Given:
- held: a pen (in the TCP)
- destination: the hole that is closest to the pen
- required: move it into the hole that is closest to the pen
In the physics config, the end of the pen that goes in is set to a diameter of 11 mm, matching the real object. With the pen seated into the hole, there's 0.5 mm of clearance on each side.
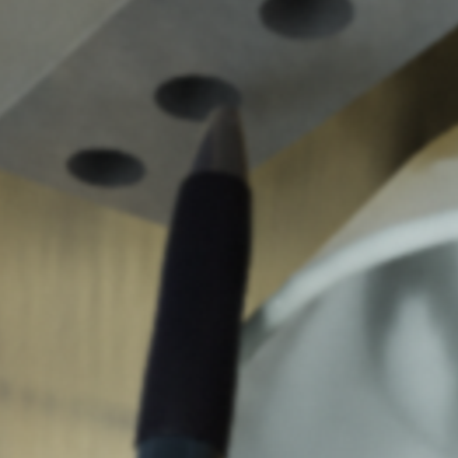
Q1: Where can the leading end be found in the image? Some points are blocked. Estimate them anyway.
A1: (226, 113)
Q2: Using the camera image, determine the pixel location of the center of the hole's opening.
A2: (198, 98)
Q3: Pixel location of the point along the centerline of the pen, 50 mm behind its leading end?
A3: (181, 430)
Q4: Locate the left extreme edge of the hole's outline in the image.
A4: (154, 96)
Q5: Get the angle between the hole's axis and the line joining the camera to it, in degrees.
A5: 58 degrees
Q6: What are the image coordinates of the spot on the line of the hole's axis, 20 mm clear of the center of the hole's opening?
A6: (192, 225)
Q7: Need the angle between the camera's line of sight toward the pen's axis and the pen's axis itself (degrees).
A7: 50 degrees
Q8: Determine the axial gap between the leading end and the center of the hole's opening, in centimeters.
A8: 0.13 cm
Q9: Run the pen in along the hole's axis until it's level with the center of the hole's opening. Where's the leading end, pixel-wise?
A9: (226, 106)
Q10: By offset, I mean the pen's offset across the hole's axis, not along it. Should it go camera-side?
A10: Yes.
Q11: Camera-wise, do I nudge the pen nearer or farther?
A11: nearer
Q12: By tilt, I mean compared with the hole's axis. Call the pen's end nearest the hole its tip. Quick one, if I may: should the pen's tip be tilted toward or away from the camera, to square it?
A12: Toward
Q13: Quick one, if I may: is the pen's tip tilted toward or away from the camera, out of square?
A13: Away
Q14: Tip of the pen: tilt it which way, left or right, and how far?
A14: 5° to the left
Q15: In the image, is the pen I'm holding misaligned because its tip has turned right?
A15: Yes
